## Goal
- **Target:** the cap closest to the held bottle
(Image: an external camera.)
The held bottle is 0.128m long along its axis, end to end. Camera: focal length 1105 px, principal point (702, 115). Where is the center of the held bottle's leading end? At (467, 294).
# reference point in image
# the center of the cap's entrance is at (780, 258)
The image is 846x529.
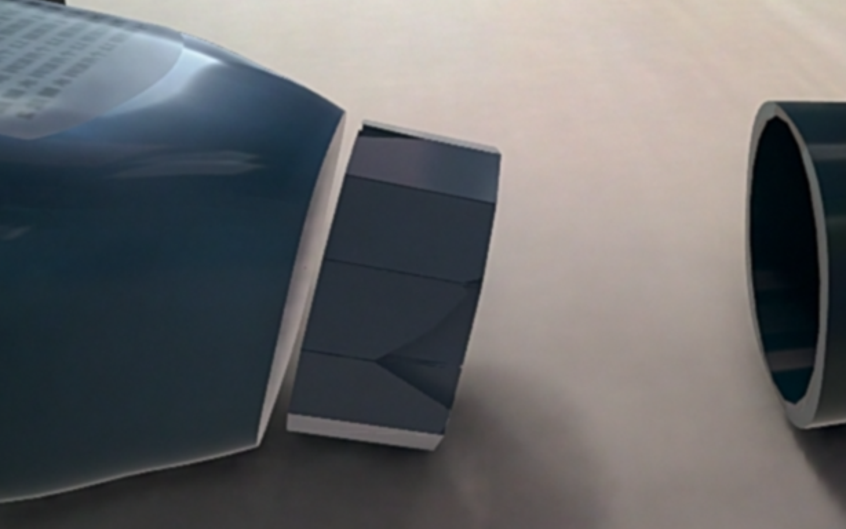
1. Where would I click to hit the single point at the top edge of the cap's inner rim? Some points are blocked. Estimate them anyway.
(771, 116)
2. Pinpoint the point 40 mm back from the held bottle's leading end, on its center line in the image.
(97, 225)
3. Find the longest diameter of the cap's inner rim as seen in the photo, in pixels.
290 px
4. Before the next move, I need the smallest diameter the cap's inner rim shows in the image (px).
69 px
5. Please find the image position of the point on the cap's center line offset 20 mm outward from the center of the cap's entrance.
(616, 267)
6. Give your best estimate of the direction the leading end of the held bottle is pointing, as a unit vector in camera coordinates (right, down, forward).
[0.94, 0.22, 0.25]
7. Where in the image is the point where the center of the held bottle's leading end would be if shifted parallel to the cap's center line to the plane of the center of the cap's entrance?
(778, 276)
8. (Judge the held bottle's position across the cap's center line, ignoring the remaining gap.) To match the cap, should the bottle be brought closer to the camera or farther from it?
Closer
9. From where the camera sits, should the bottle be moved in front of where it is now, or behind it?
in front
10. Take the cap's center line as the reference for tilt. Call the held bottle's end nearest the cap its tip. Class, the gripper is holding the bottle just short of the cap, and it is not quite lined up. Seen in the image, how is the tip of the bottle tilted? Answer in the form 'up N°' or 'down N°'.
down 14°
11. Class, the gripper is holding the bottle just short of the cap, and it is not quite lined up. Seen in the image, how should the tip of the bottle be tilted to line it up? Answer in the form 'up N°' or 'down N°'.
up 14°
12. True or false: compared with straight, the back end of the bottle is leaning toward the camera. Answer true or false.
true
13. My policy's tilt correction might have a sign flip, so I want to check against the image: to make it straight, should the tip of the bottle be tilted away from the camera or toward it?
The tip should be tilted toward the camera.
